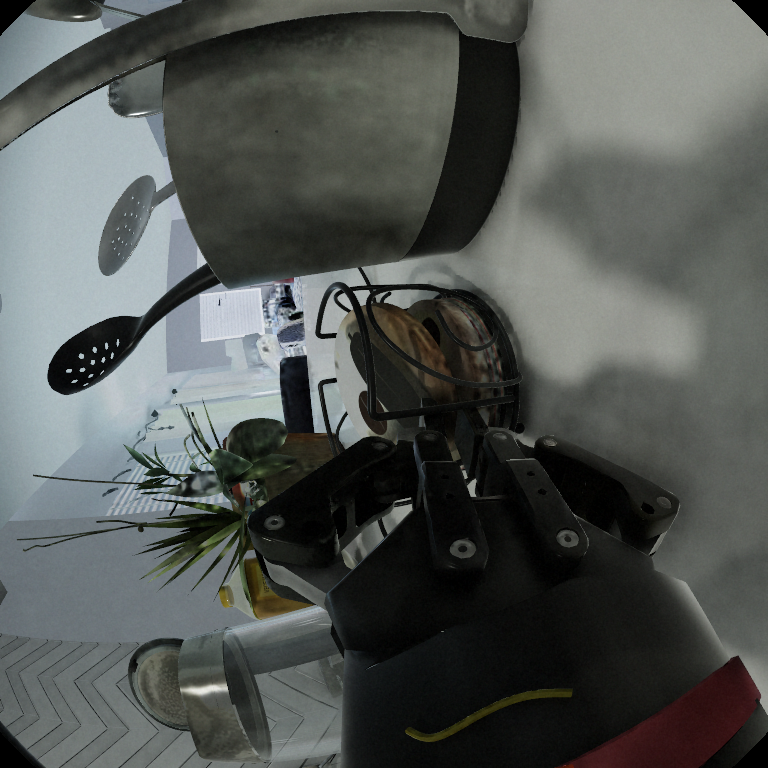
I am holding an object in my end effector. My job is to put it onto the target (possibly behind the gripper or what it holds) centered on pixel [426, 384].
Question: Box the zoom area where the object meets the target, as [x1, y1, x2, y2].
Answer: [280, 260, 560, 540]
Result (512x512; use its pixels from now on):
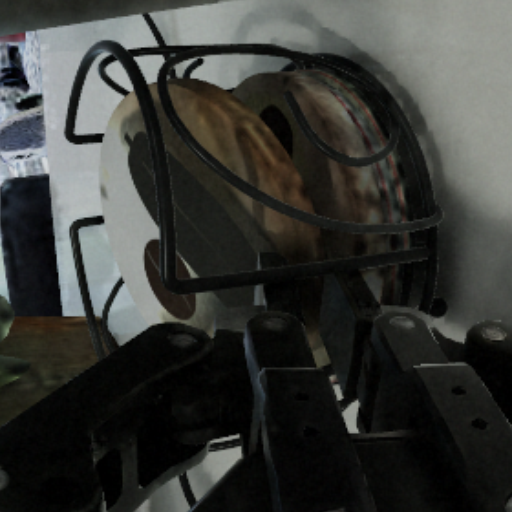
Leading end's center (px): (207, 234)
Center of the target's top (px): (267, 227)
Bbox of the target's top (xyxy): [207, 72, 359, 377]
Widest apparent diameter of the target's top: 307 px
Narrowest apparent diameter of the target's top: 147 px
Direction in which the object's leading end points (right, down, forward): [0.78, -0.31, 0.54]
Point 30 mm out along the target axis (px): (181, 239)
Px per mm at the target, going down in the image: 3.1
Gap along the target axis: 20.8 mm
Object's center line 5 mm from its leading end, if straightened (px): (192, 236)
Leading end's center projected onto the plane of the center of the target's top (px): (266, 226)

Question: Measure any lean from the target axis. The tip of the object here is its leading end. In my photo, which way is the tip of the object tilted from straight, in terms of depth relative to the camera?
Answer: Away from the camera

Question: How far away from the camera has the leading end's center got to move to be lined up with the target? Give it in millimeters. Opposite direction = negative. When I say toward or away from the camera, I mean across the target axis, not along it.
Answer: -0.8
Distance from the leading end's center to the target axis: 0.9 mm
